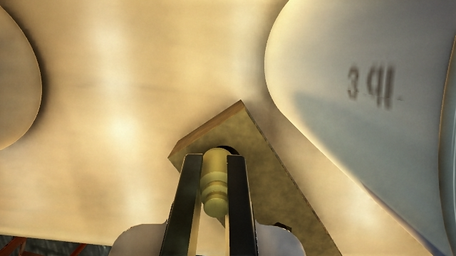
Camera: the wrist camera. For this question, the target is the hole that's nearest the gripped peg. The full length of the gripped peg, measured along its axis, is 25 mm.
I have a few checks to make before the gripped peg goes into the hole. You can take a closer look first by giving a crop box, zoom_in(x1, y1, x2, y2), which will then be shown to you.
zoom_in(150, 90, 280, 220)
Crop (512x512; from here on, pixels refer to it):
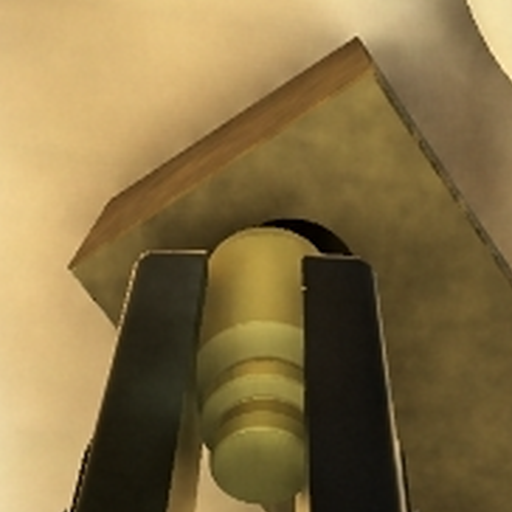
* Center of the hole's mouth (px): x=290, y=285
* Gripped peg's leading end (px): x=267, y=278
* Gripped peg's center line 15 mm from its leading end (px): x=262, y=376
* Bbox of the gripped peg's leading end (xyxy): [203, 223, 331, 329]
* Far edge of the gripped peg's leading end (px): x=265, y=329
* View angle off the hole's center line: 25.2°
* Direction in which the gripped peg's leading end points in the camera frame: [-0.01, -0.45, 0.89]
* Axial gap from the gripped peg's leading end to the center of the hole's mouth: 3.1 mm
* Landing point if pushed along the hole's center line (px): x=268, y=265
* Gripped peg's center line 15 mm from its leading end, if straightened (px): x=261, y=350
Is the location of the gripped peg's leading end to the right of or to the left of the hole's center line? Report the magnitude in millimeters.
2.5 mm left
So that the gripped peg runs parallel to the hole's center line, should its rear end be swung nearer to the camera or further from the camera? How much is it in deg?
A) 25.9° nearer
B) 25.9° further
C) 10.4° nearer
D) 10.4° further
C
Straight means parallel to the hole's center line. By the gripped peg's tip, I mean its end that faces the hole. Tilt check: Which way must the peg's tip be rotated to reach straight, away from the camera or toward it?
The tip must be rotated 10.4° away from the camera.
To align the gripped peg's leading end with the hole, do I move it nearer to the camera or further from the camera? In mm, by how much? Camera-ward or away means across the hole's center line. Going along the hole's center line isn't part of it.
2.2 mm further
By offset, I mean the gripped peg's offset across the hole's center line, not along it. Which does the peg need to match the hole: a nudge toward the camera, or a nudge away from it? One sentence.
It needs a nudge away from the camera.
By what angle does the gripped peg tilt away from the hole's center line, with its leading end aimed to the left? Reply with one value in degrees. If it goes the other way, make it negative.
0.6
